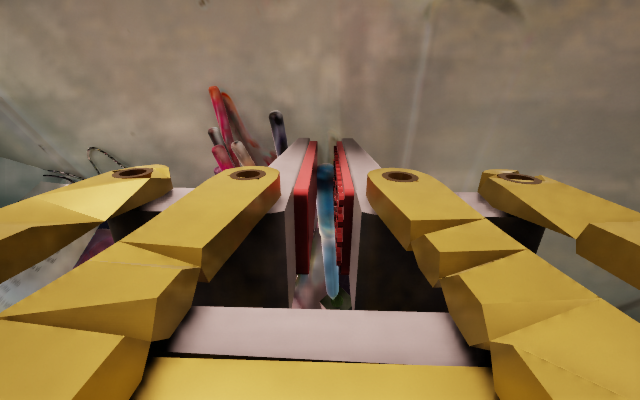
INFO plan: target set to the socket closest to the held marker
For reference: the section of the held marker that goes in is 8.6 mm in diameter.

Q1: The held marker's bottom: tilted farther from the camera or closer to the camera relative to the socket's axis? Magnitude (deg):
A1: 1.2° farther
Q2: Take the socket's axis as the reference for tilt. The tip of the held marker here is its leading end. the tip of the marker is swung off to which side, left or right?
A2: left
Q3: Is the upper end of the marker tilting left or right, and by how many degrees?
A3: Right, 3.6 degrees
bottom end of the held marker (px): (333,298)
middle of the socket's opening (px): (336,300)
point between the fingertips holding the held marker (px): (325,168)
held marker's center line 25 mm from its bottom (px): (332,284)
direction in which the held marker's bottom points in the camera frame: [0.06, 0.66, 0.75]
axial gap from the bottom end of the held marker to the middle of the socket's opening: 5.1 mm
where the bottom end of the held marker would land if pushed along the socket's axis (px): (333,301)
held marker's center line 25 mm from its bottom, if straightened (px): (329,284)
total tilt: 3.8°
